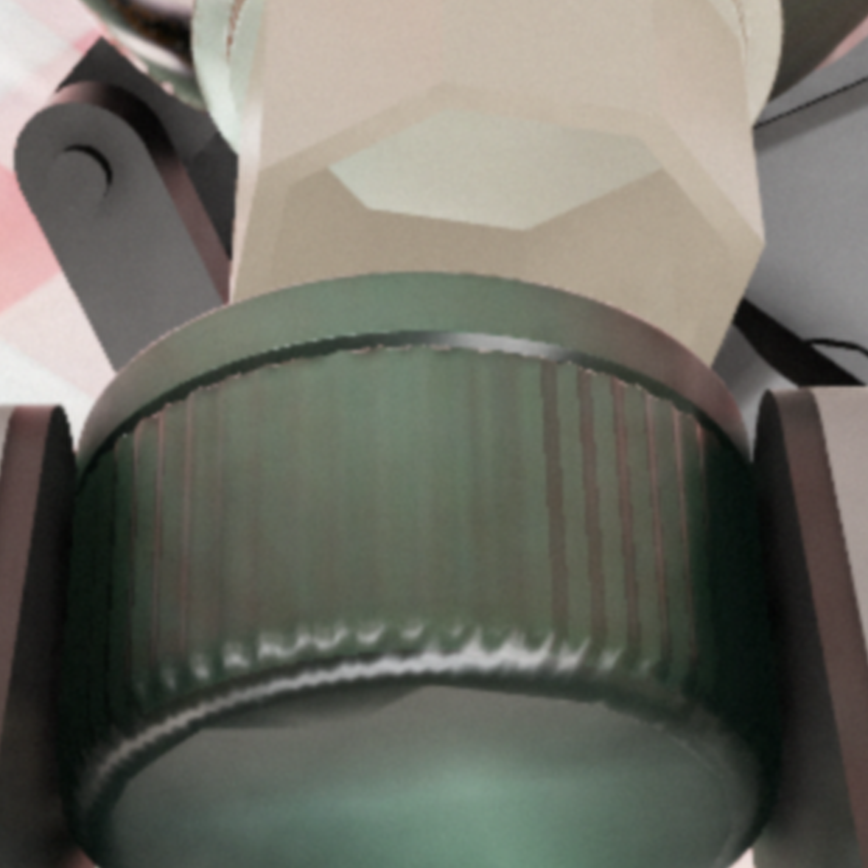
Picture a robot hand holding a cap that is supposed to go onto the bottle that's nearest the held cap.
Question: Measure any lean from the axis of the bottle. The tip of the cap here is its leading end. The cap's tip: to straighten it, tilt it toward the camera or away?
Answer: Away, by 4.7°.

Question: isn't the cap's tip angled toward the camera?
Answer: yes

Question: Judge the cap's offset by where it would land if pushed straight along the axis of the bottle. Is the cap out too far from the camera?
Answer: Yes

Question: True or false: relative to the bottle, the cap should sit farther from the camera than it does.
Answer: False

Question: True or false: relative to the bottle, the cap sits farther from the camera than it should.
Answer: True

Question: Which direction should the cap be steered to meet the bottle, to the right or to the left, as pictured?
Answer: It should be steered to the right.

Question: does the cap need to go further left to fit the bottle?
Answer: no
